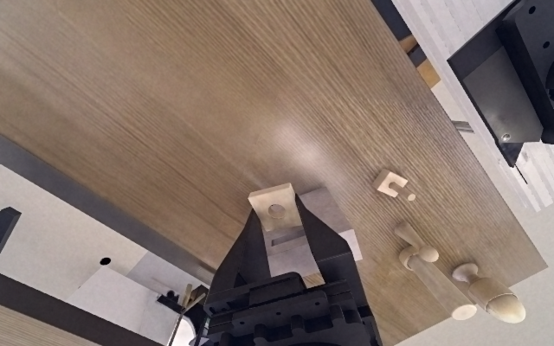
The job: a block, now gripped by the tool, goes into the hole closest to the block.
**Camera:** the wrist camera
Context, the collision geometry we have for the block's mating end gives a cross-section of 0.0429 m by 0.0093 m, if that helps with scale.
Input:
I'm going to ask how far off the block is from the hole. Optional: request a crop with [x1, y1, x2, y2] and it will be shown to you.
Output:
[230, 160, 340, 270]
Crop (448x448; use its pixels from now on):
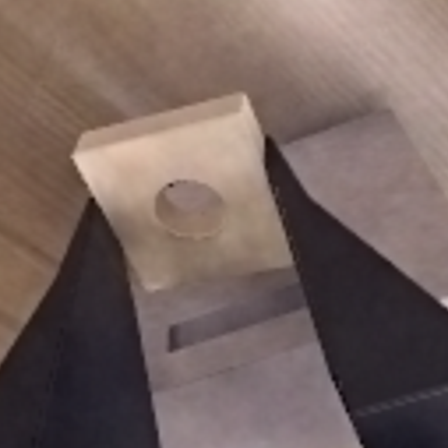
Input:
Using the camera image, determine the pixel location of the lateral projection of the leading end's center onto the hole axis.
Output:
[225, 271]
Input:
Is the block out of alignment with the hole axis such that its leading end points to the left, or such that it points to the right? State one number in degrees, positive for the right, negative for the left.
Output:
0
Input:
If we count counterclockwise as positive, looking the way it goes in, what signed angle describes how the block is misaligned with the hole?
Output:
-11°
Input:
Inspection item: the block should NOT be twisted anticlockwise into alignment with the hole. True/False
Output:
False
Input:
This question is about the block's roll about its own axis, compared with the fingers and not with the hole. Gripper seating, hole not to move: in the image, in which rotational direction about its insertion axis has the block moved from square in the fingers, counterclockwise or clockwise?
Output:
Clockwise
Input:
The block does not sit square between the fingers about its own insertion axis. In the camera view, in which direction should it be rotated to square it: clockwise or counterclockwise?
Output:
Counterclockwise
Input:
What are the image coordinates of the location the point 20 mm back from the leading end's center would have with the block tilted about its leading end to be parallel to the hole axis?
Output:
[195, 204]
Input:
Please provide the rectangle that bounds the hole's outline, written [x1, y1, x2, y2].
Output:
[167, 274, 328, 353]
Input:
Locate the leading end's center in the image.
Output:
[225, 266]
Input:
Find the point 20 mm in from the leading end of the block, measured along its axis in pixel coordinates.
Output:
[196, 206]
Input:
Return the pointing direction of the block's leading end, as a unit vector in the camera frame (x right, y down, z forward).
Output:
[0.36, 0.84, 0.40]
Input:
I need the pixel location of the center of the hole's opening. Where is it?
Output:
[245, 314]
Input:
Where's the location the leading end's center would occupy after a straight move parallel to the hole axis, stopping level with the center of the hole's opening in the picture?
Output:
[244, 308]
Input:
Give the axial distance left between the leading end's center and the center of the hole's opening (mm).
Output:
14.2
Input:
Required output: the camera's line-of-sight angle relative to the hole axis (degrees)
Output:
51
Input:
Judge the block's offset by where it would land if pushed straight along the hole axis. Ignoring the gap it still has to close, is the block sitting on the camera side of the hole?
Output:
No
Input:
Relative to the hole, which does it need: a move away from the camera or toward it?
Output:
toward
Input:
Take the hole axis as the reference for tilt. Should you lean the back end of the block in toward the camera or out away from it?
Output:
away
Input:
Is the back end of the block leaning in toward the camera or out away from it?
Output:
toward
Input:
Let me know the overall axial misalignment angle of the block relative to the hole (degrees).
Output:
4
